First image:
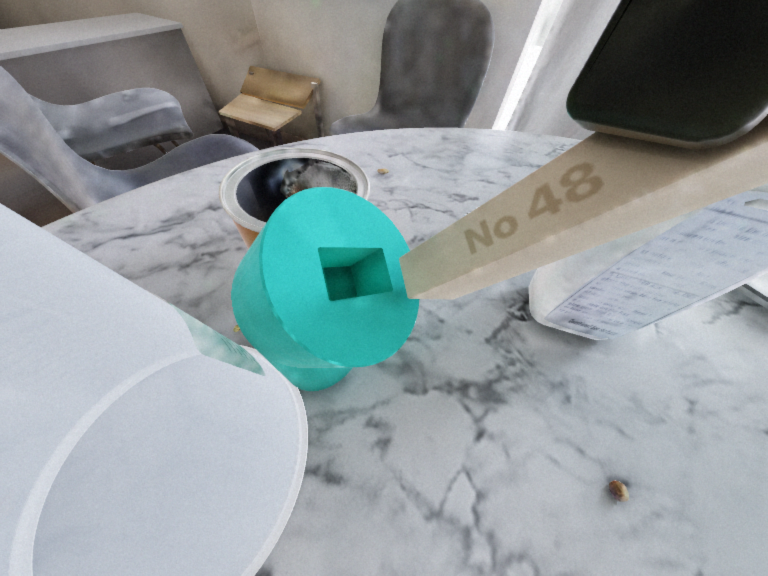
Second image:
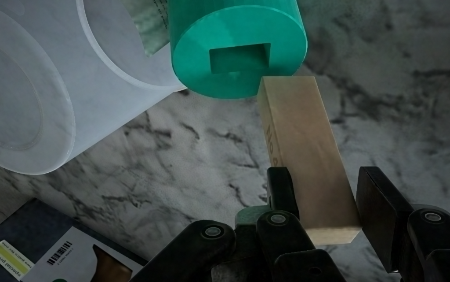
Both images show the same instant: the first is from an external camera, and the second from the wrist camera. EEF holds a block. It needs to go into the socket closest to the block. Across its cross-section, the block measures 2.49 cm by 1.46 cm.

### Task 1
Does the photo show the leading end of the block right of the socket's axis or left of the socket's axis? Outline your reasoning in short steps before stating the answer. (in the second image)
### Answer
Leading end at (284, 86), socket at (240, 59)
Gap along the axis ≈ 12.2 mm
Pushed straight in, it lands at (280, 66)
Its miss has a component of 37.7 px right
Scale that way ≈ 2.14 px/mm
Offset = 37.7 / 2.14 = 17.6 mm
So: right
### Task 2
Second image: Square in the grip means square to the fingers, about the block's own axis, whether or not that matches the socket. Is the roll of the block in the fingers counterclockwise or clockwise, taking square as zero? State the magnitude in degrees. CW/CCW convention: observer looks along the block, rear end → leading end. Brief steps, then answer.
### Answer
Across its leading end, its midline runs from (258, 86) to (310, 86)
Square in the fingers, that would run from (258, 89) to (311, 83)
So it's rolled about 7° clockwise
So: 7° clockwise
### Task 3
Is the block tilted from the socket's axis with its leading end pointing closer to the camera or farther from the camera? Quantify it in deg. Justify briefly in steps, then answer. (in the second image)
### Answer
If it were straight, the block would be seen about 54° from end-on
It's seen about 49° from end-on
Its rear end leans 54 - 49 = 5° closer to the camera, so its leading end points farther from the camera
So: 5° farther
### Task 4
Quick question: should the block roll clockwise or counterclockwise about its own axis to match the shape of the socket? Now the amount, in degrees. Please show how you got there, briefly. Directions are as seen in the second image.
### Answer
Across its leading end, its midline runs from (258, 86) to (310, 86)
Matched to the socket, that would run from (258, 89) to (311, 83)
So it's rolled about 9° clockwise
So: 9° counterclockwise
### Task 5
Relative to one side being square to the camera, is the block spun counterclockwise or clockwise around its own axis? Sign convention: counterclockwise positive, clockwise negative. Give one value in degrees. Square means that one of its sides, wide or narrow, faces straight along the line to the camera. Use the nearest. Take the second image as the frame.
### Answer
-23
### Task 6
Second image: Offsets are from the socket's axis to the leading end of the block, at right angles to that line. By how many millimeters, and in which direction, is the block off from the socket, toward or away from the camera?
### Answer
11.5 mm away from the camera
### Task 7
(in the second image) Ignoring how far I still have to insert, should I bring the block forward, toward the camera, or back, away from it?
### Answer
I should bring it forward.
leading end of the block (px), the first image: (426, 280)
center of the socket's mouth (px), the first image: (359, 271)
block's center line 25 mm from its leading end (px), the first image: (492, 248)
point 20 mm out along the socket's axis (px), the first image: (399, 250)
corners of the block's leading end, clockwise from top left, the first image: (397, 257), (442, 265), (452, 299), (407, 299)
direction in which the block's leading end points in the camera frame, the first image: [-0.62, 0.34, 0.71]
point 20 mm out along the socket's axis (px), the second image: (246, 93)
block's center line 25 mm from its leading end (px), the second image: (296, 128)
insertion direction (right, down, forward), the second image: [-0.12, -0.85, 0.51]
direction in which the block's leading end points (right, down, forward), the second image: [-0.12, -0.80, 0.59]
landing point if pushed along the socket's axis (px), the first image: (403, 288)
